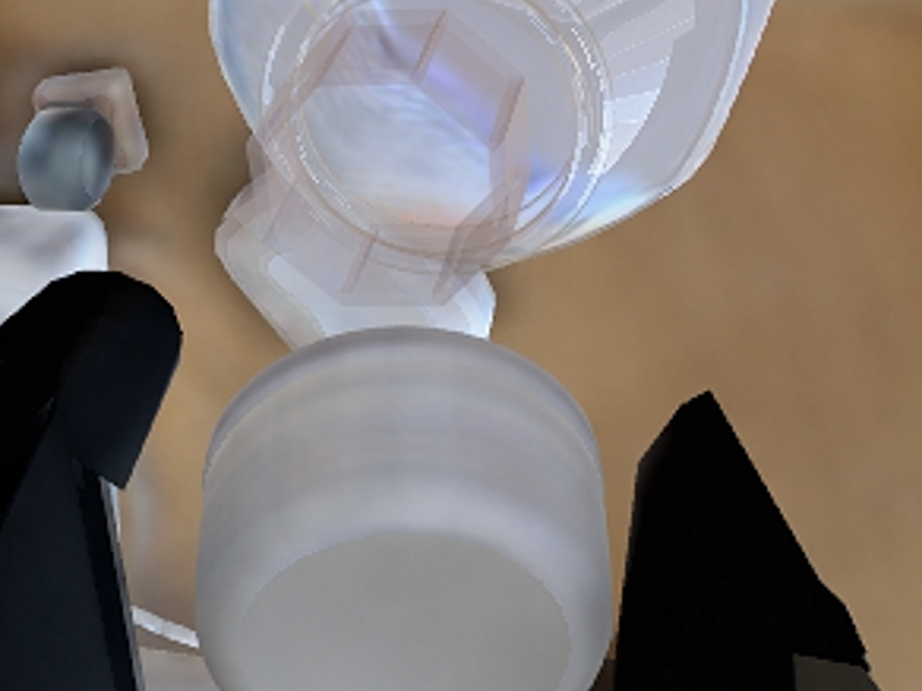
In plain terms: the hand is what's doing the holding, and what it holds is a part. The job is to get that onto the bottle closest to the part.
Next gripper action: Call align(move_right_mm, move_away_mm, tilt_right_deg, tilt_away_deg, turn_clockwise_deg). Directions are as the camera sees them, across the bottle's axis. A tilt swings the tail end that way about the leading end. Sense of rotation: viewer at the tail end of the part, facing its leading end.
align(-10.1, -5.0, -13, -3, 0)
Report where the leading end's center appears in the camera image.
(402, 479)
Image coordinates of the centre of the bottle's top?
(377, 193)
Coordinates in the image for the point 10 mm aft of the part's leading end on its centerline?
(403, 573)
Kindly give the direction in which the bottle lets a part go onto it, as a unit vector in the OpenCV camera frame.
[0.20, -0.59, 0.79]
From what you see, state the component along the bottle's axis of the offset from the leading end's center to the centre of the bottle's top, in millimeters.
30.6 mm
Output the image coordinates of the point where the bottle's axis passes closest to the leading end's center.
(294, 380)
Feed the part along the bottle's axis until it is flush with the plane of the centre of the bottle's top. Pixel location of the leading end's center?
(467, 281)
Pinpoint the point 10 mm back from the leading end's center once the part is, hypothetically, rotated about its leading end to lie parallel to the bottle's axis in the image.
(375, 560)
